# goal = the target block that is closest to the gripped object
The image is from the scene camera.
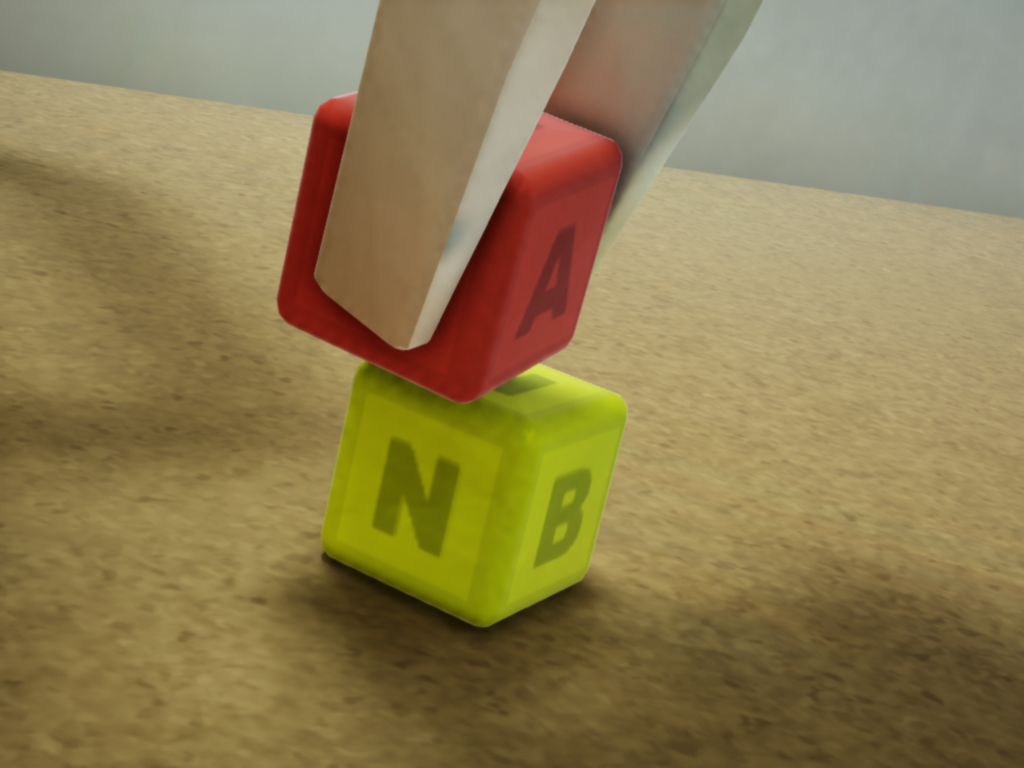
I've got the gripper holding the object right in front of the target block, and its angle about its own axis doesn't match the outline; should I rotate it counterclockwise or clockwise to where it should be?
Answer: Rotate it 5° clockwise.
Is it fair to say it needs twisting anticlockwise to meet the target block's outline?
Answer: No
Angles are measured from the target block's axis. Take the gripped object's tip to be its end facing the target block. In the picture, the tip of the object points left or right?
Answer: left
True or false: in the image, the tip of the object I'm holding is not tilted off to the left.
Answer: False
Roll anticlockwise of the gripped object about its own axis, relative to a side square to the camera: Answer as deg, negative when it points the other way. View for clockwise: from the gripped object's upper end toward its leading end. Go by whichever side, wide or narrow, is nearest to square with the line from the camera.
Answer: -26
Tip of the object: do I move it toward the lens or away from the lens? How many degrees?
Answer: Toward the lens, 8°
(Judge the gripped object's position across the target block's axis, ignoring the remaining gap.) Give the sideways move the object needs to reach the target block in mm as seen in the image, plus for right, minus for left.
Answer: +12.3 mm
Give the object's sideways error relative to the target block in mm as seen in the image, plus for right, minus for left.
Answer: -12.3 mm
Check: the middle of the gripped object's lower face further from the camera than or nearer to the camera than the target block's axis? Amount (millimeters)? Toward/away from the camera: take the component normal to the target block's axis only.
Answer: Nearer, 18.8 mm
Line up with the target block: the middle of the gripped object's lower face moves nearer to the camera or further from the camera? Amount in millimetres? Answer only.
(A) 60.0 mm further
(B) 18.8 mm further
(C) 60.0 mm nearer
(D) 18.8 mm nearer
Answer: B
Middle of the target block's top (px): (498, 375)
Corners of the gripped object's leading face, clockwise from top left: (269, 322), (389, 272), (569, 352), (464, 414)
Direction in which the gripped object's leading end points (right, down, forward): [-0.24, 0.88, 0.41]
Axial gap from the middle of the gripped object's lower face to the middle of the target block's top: 8.7 mm
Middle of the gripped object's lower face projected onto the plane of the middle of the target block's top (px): (412, 392)
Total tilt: 8 deg
